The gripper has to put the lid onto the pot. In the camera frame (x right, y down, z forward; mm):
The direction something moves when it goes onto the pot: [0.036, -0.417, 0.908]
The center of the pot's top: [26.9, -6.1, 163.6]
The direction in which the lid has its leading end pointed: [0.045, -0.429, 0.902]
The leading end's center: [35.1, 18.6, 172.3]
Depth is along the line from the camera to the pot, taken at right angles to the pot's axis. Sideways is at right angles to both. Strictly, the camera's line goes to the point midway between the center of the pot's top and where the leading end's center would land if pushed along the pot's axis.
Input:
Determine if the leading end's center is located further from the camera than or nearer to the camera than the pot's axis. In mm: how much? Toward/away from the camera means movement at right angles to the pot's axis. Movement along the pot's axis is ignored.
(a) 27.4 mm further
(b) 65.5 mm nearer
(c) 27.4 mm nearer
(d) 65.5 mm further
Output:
a
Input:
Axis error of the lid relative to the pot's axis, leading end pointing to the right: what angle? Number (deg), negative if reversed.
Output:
1
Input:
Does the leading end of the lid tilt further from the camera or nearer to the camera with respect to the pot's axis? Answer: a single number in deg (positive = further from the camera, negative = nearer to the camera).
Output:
-1
